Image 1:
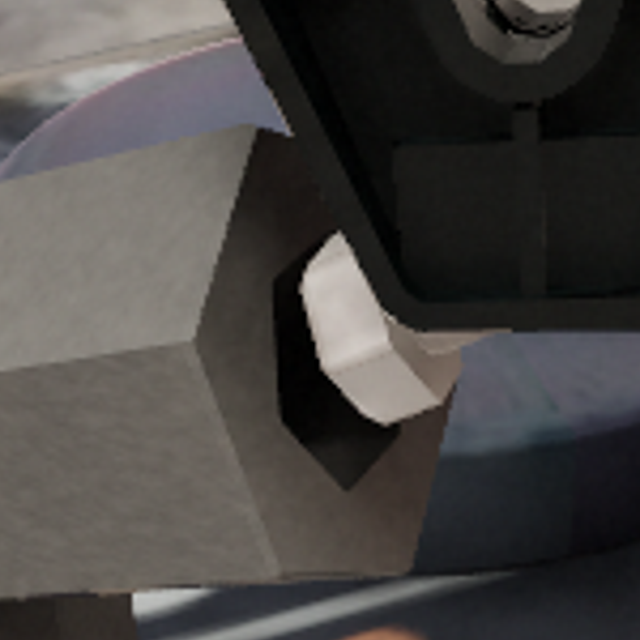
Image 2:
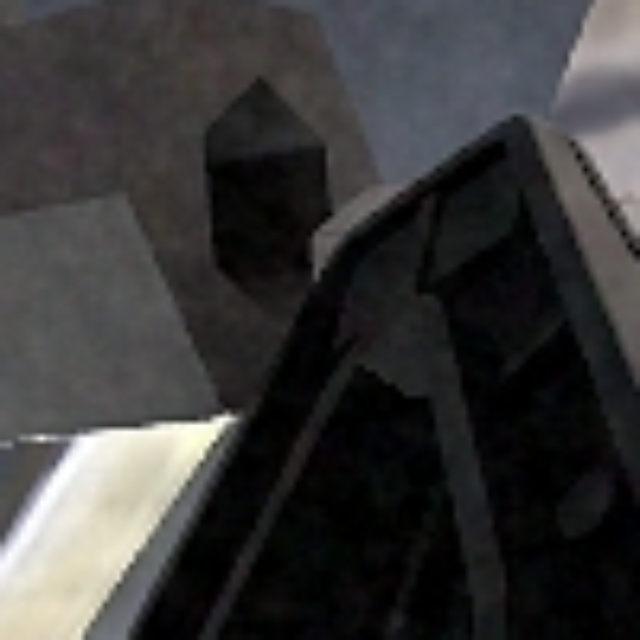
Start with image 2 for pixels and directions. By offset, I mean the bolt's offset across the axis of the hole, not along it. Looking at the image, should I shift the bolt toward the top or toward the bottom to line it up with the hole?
Shift it toward the top of the image.

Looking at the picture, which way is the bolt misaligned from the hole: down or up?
Down

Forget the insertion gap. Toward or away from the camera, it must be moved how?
Toward the camera

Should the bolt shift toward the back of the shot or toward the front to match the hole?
Toward the front

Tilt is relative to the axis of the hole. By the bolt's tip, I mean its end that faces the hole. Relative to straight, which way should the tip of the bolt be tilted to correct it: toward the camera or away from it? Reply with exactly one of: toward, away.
toward
